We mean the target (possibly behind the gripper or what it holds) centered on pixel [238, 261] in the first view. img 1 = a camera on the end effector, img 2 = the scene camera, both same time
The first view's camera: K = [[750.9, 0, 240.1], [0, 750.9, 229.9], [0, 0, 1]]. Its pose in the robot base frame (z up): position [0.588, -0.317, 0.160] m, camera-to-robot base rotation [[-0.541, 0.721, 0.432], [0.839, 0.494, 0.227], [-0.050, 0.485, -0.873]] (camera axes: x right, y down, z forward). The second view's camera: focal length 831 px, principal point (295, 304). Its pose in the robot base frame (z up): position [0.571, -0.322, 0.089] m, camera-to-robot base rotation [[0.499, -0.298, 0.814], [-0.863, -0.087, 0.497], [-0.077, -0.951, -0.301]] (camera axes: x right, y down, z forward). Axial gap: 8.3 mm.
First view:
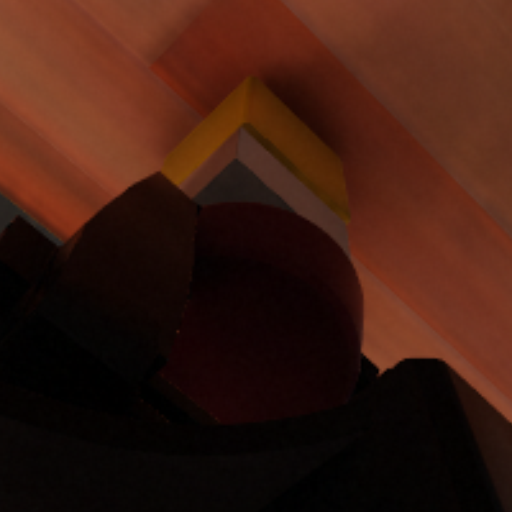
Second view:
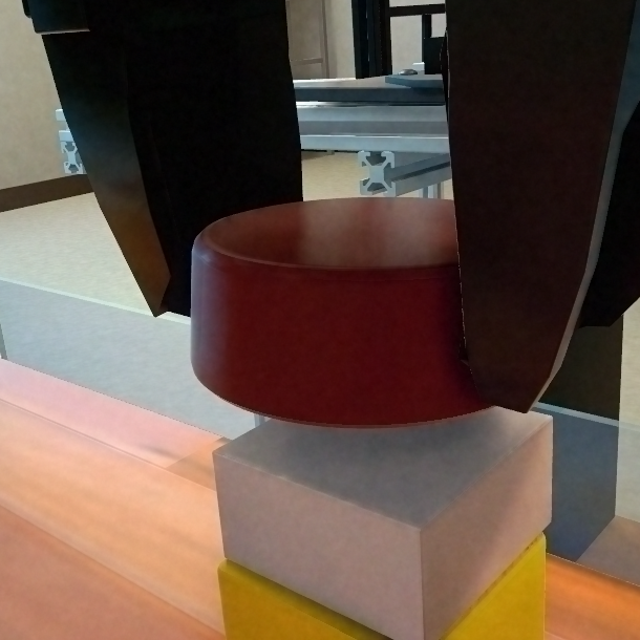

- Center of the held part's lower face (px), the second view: (364, 358)
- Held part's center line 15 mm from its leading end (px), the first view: (235, 358)
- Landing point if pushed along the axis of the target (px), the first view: (246, 277)
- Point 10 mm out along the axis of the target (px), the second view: (379, 353)
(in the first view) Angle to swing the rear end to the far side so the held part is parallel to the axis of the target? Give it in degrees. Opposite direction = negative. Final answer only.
-0.6
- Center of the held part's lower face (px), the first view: (244, 303)
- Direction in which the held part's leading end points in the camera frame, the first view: [0.10, -0.49, 0.87]
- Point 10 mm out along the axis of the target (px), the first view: (235, 292)
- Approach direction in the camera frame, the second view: [0.08, 0.95, 0.30]
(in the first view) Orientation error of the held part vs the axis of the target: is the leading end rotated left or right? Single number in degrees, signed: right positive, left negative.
2.7
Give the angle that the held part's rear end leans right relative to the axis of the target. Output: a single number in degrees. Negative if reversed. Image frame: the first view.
-2.7
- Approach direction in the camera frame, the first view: [0.05, -0.49, 0.87]
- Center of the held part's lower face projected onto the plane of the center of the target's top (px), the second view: (367, 422)
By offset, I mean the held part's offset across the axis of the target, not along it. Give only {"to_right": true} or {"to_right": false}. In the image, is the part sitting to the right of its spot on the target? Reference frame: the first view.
{"to_right": true}
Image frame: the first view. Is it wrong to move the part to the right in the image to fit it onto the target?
Yes
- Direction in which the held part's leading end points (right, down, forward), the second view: [0.03, 0.96, 0.29]
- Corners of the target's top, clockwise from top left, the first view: (124, 260), (236, 155), (354, 262), (240, 353)
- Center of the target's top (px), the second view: (383, 433)
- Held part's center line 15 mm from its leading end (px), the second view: (363, 233)
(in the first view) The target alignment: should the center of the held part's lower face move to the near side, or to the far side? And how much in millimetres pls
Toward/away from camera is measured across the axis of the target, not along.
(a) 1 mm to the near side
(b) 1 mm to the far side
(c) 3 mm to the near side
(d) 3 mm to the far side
c
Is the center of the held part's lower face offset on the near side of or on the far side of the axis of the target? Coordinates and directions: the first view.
Far side
